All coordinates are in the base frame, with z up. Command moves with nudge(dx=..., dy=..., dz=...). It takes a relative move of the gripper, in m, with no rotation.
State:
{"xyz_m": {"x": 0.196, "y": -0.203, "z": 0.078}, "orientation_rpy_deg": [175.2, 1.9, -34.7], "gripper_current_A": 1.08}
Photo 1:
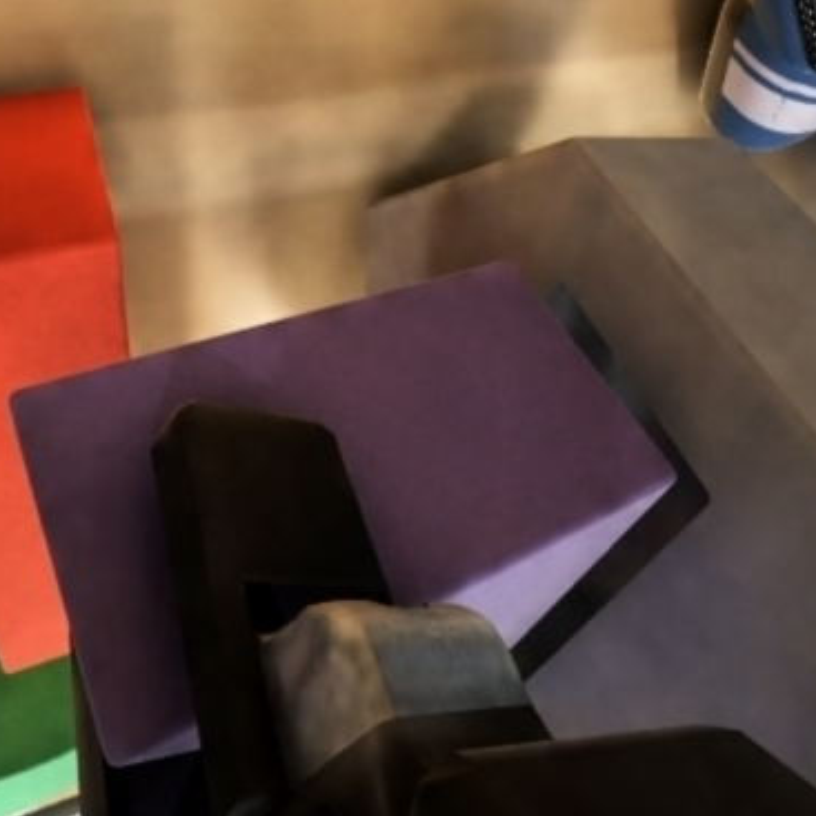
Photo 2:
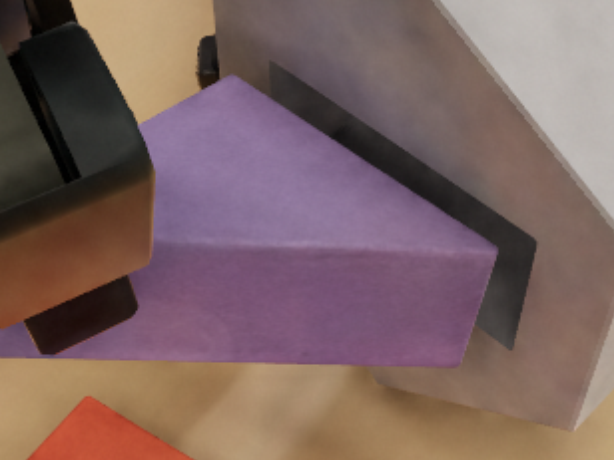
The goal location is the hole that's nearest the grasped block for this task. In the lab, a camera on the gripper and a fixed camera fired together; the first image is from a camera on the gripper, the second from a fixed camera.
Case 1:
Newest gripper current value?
1.08 A
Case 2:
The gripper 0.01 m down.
nudge(dx=0.000, dy=0.000, dz=-0.010)
